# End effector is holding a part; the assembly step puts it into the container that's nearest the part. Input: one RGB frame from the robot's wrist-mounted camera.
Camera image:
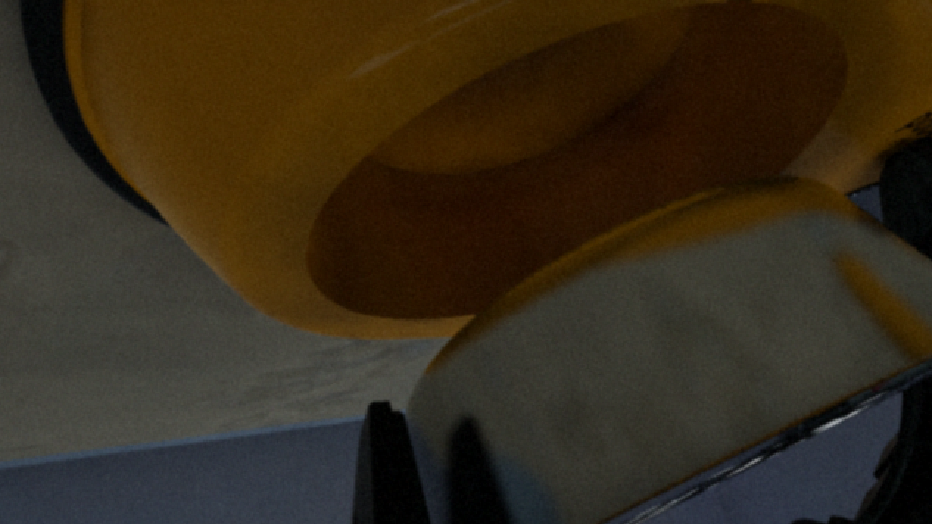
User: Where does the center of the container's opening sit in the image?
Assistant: (574, 207)

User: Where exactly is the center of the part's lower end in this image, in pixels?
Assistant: (607, 313)

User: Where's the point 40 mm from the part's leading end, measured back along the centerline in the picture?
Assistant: (700, 474)

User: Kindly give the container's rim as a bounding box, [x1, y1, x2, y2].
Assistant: [306, 4, 846, 319]

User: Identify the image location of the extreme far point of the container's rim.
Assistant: (601, 278)

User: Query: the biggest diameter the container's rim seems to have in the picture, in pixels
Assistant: 578 px

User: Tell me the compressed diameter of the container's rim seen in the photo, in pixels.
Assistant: 235 px

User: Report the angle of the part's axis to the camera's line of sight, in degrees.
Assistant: 74°

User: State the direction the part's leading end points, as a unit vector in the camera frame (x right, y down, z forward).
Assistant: [-0.42, -0.84, 0.34]

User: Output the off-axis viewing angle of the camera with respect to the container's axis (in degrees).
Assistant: 67°

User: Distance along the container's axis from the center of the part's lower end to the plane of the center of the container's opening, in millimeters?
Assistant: 27.2 mm

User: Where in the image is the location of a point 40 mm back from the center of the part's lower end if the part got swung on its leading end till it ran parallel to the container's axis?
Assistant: (675, 485)

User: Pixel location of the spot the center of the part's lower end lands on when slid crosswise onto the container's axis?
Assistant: (615, 311)

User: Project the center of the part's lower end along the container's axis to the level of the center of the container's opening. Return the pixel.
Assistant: (566, 209)

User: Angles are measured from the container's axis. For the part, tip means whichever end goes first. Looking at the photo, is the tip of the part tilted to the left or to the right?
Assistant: To the left.

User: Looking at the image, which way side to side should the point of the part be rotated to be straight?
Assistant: Right

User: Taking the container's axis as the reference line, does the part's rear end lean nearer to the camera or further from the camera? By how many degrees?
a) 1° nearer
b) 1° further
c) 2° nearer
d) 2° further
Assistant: c

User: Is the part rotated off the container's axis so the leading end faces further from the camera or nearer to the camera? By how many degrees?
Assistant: Further, 2°

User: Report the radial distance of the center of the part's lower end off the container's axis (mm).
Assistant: 1.8 mm
